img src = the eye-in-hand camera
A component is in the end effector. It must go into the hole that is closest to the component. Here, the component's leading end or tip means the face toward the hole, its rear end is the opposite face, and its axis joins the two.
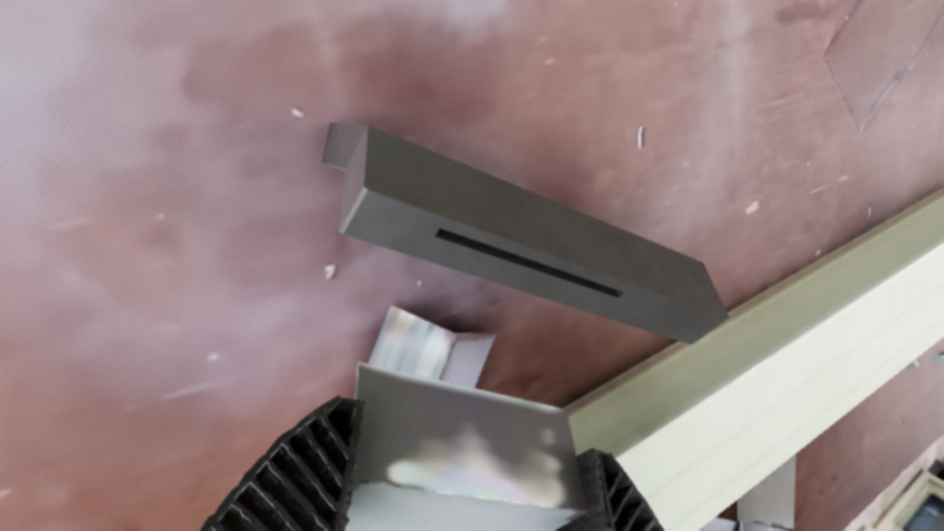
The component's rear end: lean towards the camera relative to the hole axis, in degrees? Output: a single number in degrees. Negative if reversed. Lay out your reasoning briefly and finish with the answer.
Leading end at (470, 388)
20 mm back along its center line: (476, 470)
If it were straight, that would be at (477, 470)
The difference has a component of 0.3 px nearer to the camera
At about 1.86 px/mm, that's 0.3 / 1.86 = 0.2 mm
Its rear end leans asin(0.2 / 20) = 1° that way, so its leading end points further from the camera
=> 1

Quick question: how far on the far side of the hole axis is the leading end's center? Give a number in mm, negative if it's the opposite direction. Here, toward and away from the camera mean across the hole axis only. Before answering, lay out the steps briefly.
Leading end at (470, 388), hole at (536, 266)
Gap along the axis ≈ 26.7 mm
Pushed straight in, it lands at (462, 302)
Its miss has a component of 24.0 px further from the camera
Scale that way ≈ 2.4 px/mm
Offset = 24.0 / 2.4 = 10.0 mm
=> 10.0

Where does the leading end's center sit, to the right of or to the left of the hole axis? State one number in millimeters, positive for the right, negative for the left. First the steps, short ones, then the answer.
Leading end at (470, 388), hole at (536, 266)
Gap along the axis ≈ 26.7 mm
Pushed straight in, it lands at (462, 302)
Its miss has a component of 79.0 px to the left
Scale that way ≈ 3.78 px/mm
Offset = 79.0 / 3.78 = 20.9 mm
=> -20.9

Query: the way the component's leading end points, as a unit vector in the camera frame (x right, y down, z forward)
[-0.08, -0.74, 0.67]

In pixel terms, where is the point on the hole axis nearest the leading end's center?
(555, 354)
